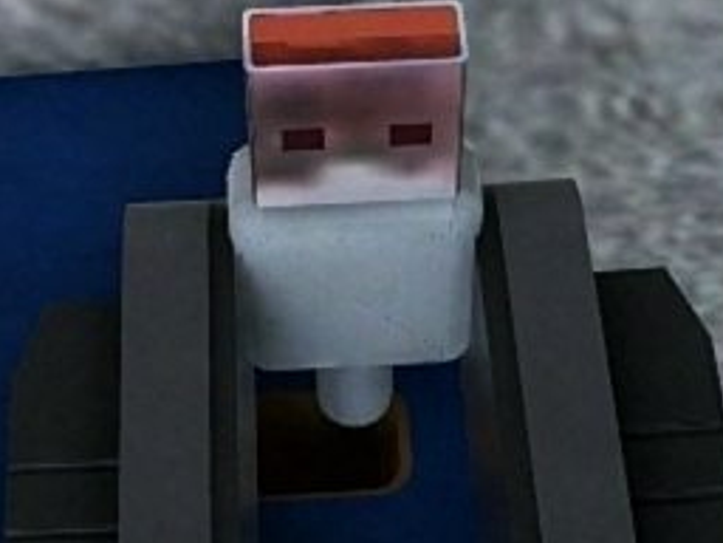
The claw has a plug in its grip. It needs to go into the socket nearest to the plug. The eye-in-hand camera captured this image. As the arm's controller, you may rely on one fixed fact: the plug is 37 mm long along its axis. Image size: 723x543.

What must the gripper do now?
Tilt the plug's back end 5 degrees towards the camera, pivoting on its leading end. Shift the plug 4.8 mm left. Then push it straight in.
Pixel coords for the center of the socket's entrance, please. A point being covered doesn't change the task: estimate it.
(287, 444)
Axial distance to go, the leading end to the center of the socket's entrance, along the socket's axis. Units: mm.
7.3 mm
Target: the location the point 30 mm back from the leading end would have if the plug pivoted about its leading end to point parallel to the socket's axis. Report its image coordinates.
(347, 153)
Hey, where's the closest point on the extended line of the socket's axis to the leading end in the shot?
(283, 397)
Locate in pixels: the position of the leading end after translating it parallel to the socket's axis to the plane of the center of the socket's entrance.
(355, 444)
